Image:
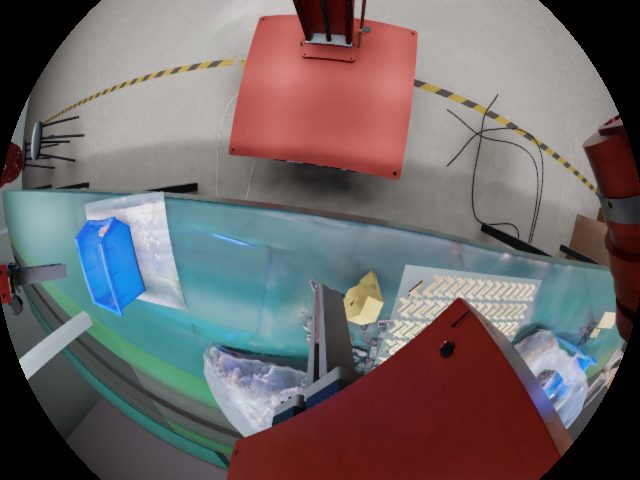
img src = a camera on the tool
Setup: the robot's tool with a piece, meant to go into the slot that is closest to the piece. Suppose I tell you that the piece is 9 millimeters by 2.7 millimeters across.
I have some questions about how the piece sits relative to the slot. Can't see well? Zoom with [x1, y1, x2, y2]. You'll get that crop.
[290, 250, 390, 350]
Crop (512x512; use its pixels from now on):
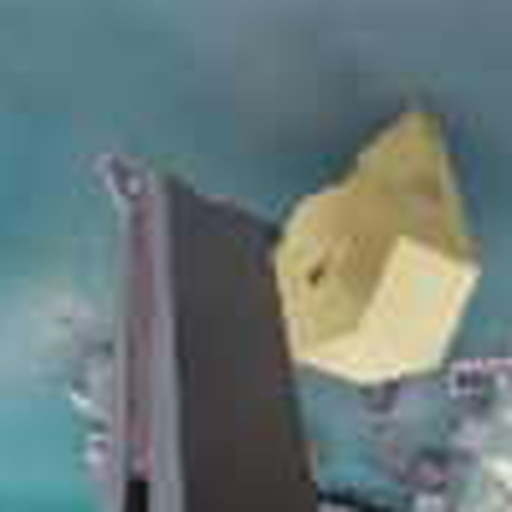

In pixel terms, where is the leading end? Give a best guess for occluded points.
[264, 251]

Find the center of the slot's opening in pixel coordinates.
[327, 263]

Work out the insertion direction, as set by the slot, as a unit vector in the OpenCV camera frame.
[0.81, 0.45, 0.38]

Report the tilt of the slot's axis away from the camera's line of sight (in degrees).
52.6°

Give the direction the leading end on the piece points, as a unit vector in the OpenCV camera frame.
[0.80, 0.45, 0.40]

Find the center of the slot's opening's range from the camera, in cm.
19.9 cm

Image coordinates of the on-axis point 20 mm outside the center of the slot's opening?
[237, 225]

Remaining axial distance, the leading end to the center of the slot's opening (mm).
14 mm

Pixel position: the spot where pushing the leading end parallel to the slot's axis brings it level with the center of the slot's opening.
[328, 277]

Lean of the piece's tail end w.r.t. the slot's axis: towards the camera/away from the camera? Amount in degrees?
Hard to tell from this view: somewhere between 15.0° towards and 14.0° away. A closer look or another angle would help.

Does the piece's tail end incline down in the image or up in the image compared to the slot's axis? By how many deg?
Can't tell exactly from this view: probably between 24.0° up and 5.0° down. A closer look or another angle would help.

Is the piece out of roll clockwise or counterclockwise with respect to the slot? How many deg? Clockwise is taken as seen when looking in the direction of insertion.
Unclear from this view: somewhere between 1.0° clockwise and 37.0° counterclockwise. A closer look or another angle would help.
